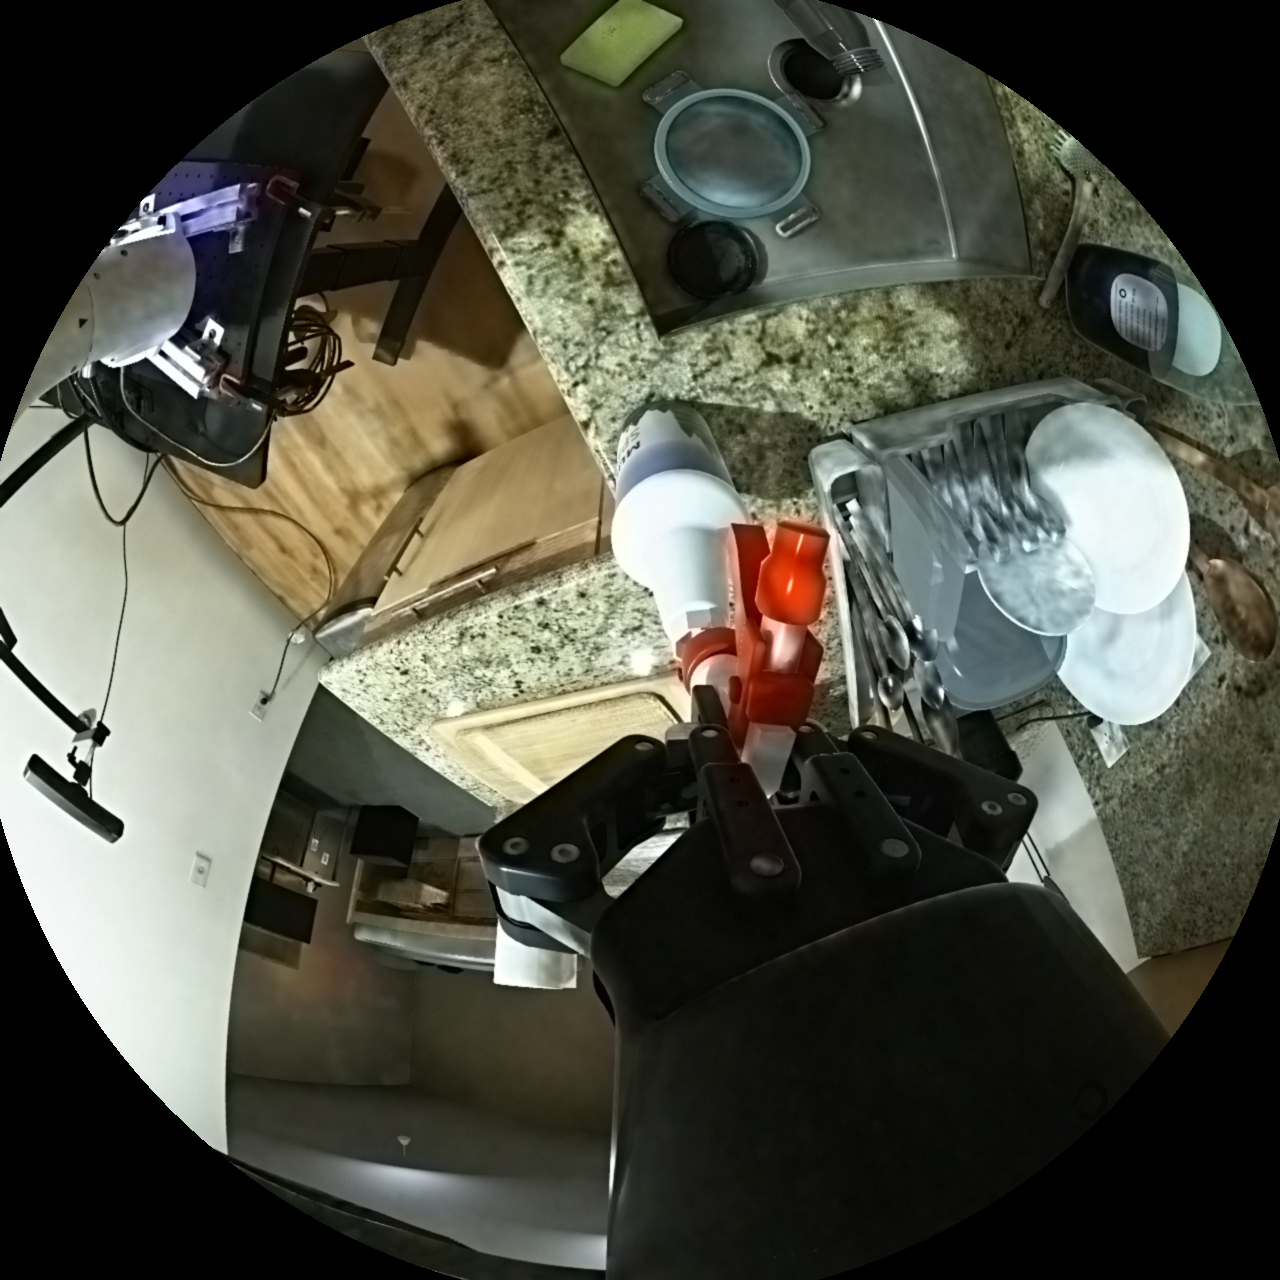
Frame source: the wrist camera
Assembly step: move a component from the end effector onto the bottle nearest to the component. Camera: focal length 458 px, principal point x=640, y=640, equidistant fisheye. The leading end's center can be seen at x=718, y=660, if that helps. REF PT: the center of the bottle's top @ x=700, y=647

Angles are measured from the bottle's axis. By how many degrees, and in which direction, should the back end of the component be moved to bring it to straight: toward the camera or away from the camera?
20°, away from the camera

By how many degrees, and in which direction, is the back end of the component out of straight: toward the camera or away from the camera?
20°, toward the camera

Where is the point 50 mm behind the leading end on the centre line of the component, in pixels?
x=736, y=731

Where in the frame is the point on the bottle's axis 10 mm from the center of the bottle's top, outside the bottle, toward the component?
x=703, y=664

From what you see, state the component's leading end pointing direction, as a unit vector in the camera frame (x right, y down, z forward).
[0.01, -0.46, 0.89]

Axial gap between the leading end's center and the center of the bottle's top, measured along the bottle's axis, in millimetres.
10 mm

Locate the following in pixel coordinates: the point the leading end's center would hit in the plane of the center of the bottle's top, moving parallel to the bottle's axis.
x=715, y=644

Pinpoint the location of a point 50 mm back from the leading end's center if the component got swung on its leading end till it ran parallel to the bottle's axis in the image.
x=735, y=760
